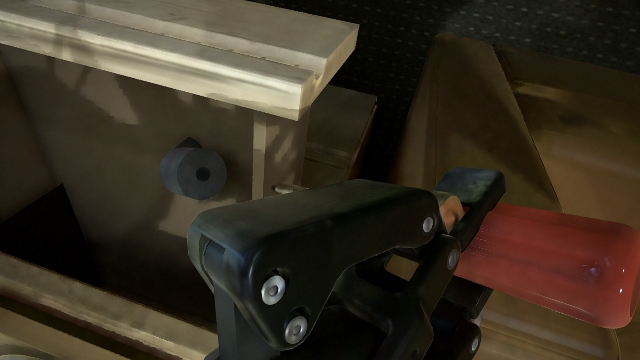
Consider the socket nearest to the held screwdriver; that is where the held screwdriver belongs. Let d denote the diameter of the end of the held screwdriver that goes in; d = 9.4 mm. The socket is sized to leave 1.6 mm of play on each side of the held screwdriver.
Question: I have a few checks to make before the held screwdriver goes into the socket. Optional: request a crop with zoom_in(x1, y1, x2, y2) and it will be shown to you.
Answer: zoom_in(180, 120, 340, 280)
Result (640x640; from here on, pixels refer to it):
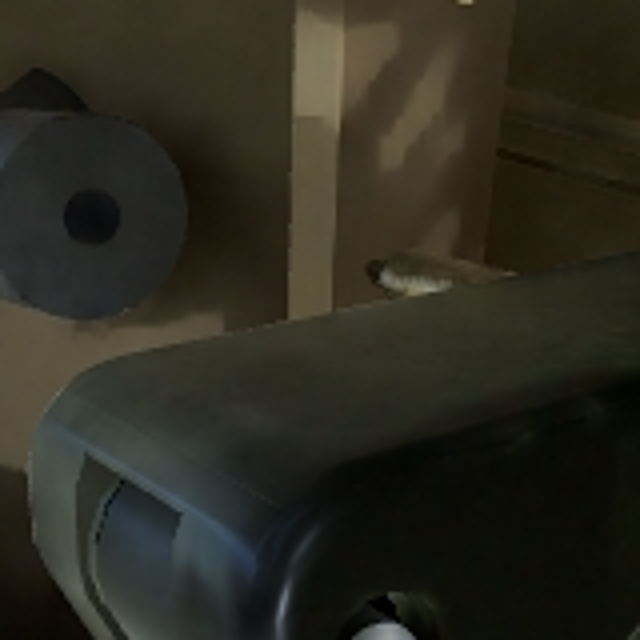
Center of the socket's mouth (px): [92, 217]
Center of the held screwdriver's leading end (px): [367, 267]
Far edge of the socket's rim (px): [119, 221]
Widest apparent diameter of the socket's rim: 59 px
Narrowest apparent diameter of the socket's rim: 56 px
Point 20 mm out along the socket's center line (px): [133, 224]
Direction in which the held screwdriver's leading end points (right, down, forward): [-0.66, -0.13, 0.74]
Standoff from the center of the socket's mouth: 96 mm
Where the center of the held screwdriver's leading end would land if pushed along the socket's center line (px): [116, 224]
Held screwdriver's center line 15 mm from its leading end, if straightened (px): [420, 276]
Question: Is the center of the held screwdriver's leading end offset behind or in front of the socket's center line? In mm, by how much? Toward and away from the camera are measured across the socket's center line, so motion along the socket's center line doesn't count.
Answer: Behind, 6 mm
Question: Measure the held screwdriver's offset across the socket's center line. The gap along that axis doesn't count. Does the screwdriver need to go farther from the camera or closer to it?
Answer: Closer to the camera, by 6 mm.
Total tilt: 3°
